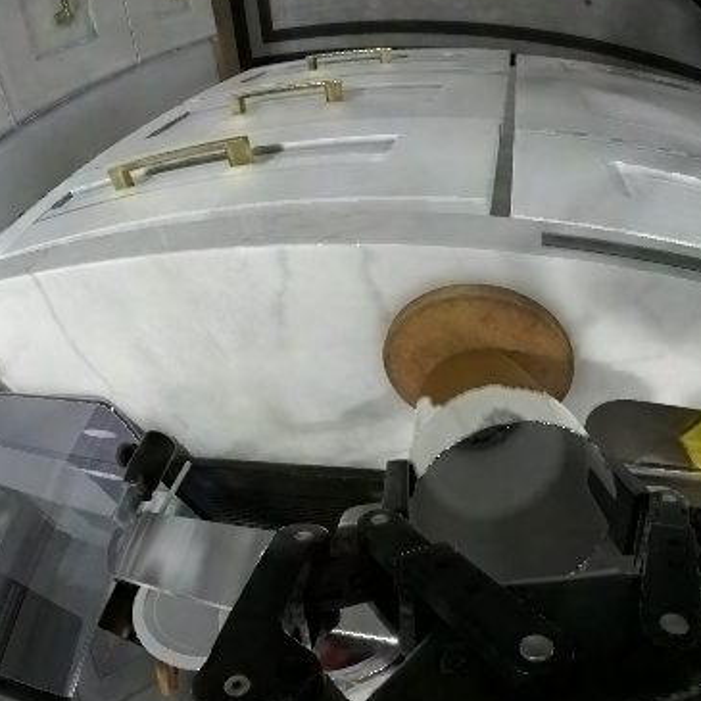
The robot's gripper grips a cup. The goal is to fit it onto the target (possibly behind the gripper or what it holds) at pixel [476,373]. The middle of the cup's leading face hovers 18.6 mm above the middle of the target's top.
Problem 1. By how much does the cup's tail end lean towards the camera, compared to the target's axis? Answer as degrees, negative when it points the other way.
28
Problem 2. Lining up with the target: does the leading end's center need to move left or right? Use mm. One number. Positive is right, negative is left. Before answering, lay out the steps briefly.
Leading end at [473, 399], target at [476, 373]
Gap along the axis ≈ 18.6 mm
Pushed straight on, it lands at [477, 373]
Its miss has a component of 0.3 px right
Scale that way ≈ 1.94 px/mm
Offset = 0.3 / 1.94 = 0.2 mm
Answer: -0.2
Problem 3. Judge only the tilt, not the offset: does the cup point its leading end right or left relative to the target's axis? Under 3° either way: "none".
left
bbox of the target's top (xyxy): [382, 295, 573, 432]
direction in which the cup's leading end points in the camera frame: [-0.04, -0.47, 0.88]
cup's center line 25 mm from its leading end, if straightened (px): [467, 440]
